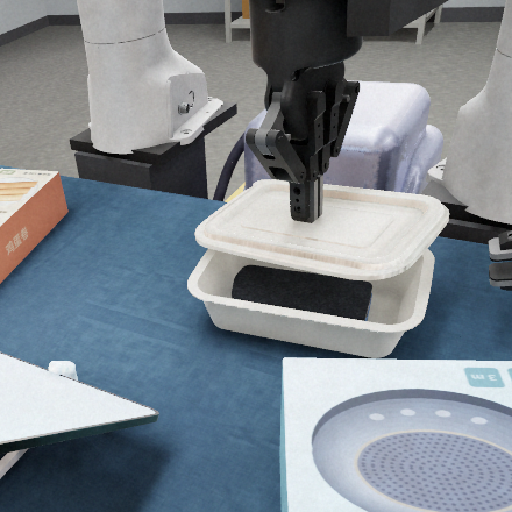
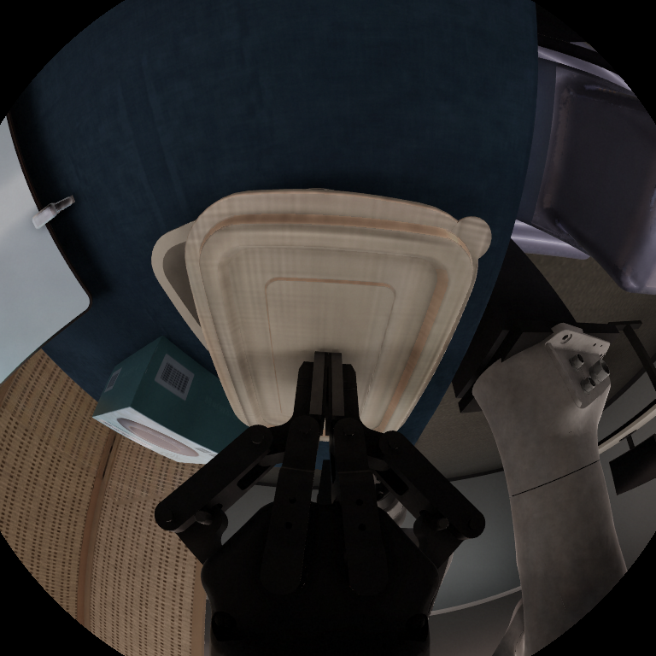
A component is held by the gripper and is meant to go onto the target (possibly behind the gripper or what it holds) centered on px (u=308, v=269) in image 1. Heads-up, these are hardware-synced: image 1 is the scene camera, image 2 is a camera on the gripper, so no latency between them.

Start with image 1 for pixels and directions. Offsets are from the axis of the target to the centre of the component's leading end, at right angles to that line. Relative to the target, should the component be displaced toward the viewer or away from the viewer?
Toward the viewer

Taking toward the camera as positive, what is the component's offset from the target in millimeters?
-29 mm

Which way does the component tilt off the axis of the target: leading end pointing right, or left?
right

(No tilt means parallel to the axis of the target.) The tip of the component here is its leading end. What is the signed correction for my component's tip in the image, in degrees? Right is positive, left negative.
-5°

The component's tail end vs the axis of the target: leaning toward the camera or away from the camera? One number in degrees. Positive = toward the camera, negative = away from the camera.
-2

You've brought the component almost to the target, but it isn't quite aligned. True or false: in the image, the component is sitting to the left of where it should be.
False

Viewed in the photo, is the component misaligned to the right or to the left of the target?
Right

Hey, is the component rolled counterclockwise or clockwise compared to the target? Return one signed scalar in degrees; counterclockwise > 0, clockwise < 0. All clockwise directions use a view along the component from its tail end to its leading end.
-15

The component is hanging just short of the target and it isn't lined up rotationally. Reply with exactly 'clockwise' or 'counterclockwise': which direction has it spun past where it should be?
clockwise
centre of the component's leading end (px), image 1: (313, 225)
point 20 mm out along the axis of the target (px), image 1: (309, 248)
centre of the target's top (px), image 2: (284, 339)
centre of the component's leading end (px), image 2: (323, 364)
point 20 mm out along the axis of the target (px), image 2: (279, 364)
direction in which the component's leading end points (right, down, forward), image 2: [0.03, -0.66, 0.75]
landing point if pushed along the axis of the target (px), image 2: (325, 331)
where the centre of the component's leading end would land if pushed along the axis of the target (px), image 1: (312, 251)

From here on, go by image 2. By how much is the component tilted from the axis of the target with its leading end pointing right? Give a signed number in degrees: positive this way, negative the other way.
+1
